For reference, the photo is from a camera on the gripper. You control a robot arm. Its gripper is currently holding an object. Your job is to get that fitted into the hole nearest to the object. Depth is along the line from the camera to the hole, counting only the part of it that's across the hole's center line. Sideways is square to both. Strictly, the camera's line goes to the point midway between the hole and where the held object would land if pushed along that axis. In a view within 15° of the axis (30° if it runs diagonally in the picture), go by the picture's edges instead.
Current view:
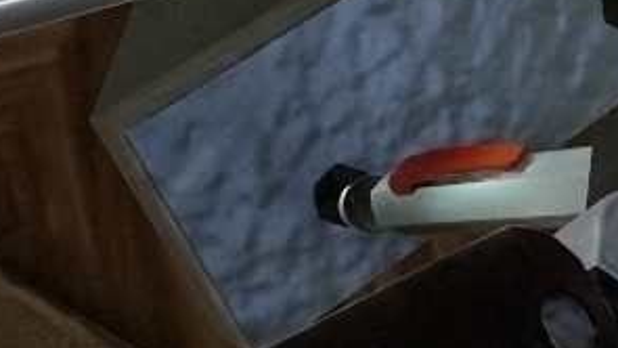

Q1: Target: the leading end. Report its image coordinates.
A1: [358, 205]
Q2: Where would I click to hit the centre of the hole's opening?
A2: [343, 195]
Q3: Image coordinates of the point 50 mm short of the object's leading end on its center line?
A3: [550, 190]
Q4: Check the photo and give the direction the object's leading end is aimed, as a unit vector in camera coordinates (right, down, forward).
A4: [-0.56, 0.17, 0.81]
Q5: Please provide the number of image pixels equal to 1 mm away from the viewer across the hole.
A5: 6.5
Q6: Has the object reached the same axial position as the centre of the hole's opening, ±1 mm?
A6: No
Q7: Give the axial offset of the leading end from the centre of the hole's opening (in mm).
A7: 10.9 mm
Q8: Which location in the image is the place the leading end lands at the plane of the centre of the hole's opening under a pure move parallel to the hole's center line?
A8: [332, 196]
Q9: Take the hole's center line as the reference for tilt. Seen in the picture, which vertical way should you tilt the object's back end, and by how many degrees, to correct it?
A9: Down, 10°
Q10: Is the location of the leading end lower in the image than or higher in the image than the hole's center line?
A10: Lower
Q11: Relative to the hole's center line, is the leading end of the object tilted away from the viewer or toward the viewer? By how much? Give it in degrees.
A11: Toward, 3 deg
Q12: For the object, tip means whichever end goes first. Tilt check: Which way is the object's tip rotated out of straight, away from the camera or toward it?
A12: The tip is rotated 3° toward the camera.
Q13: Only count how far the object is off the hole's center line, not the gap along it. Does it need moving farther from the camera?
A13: Yes.
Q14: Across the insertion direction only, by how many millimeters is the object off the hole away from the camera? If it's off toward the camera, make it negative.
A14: -1.5 mm
